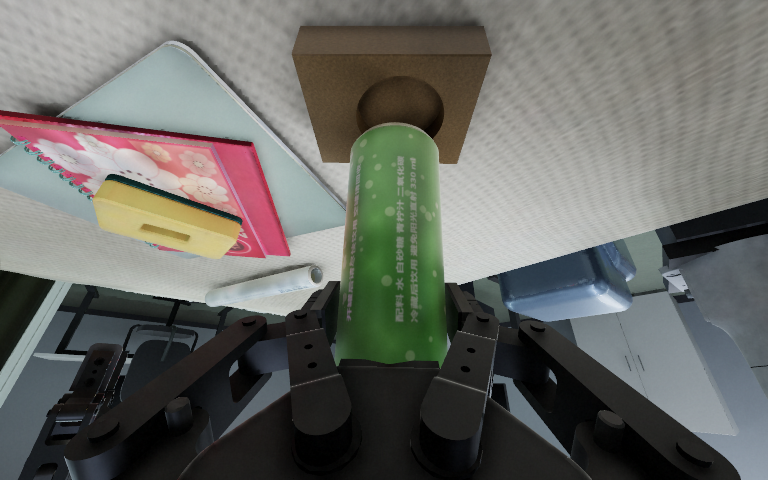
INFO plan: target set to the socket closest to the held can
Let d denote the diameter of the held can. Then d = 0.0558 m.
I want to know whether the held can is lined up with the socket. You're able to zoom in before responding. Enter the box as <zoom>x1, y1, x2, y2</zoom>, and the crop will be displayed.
<zoom>220, 0, 620, 400</zoom>
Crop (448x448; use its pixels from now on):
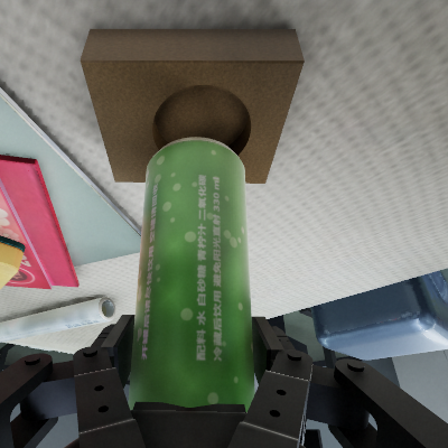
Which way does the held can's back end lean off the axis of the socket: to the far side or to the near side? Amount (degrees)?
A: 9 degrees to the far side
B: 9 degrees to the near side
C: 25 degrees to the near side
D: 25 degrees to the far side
A
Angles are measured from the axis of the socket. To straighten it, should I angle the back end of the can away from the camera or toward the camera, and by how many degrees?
Toward the camera, 9 degrees
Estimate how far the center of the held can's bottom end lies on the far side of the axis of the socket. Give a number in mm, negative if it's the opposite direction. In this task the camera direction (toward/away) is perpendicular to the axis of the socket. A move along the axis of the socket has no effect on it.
7.7
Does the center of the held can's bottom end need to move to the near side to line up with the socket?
yes
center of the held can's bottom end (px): [195, 166]
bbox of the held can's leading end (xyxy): [152, 135, 238, 190]
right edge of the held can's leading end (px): [238, 166]
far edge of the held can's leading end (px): [195, 190]
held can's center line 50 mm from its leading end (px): [194, 245]
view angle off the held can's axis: 53 degrees
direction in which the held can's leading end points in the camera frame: [0.03, -0.95, 0.33]
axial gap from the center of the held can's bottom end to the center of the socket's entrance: 18.4 mm
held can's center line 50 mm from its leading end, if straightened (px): [195, 238]
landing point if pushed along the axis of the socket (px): [195, 144]
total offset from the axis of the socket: 8.4 mm
